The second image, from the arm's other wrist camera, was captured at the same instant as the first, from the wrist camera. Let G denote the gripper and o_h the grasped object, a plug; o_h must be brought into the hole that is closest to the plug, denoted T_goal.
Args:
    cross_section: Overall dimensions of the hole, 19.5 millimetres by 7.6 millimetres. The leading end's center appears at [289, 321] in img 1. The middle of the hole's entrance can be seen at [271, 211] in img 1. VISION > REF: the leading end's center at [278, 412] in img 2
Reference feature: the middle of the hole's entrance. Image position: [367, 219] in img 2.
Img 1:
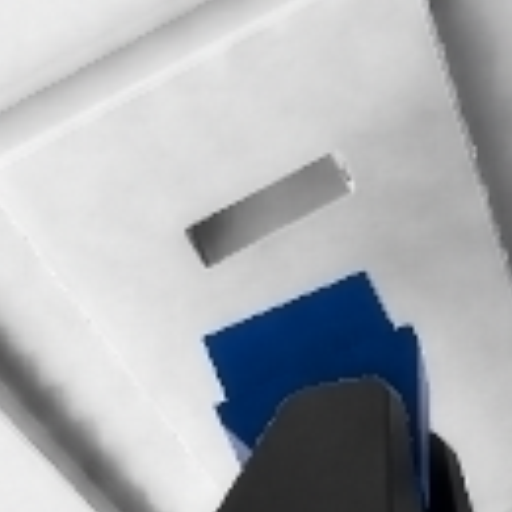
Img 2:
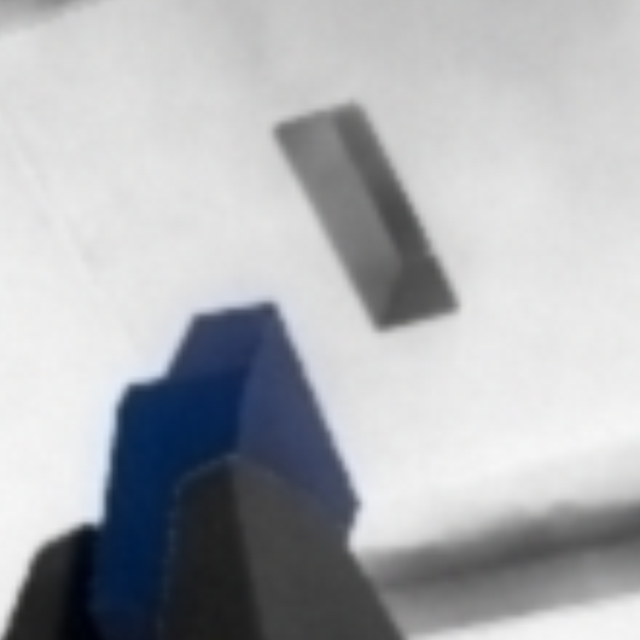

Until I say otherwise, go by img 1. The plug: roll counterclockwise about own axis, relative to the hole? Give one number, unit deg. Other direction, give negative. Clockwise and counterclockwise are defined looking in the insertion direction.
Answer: -5.9
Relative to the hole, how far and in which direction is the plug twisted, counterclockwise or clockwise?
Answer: It's twisted 5.9° clockwise.
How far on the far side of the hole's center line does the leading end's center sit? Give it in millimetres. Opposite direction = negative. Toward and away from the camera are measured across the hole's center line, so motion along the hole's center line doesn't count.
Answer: -4
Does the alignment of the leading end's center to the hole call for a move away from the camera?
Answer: yes
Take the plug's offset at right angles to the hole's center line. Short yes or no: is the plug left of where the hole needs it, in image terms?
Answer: Yes
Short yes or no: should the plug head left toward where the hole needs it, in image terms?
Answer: No
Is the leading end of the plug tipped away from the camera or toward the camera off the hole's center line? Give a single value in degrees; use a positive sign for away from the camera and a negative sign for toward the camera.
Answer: -1.0
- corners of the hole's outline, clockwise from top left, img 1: [184, 230], [337, 150], [355, 192], [207, 269]
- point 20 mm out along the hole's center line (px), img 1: [332, 333]
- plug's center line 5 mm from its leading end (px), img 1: [305, 356]
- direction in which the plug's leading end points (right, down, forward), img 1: [-0.32, -0.76, 0.56]
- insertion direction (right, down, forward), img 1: [-0.33, -0.75, 0.58]
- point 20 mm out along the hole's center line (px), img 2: [302, 368]
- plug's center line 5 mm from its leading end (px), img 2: [261, 455]
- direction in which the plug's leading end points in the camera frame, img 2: [0.26, -0.54, 0.80]
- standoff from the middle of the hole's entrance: 19 mm
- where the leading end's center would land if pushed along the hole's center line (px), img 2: [340, 268]
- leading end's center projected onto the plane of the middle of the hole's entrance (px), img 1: [232, 203]
